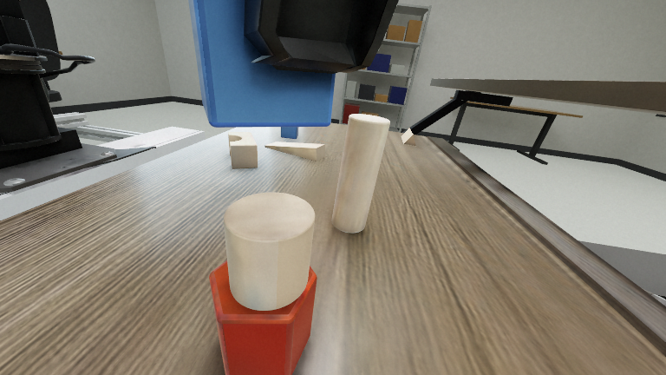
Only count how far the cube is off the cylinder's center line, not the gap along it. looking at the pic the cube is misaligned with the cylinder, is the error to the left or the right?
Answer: to the left
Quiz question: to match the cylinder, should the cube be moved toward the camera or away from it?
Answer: Toward it
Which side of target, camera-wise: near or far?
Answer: Far.
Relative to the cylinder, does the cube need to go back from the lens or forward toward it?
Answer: Forward toward the lens, 2 mm.
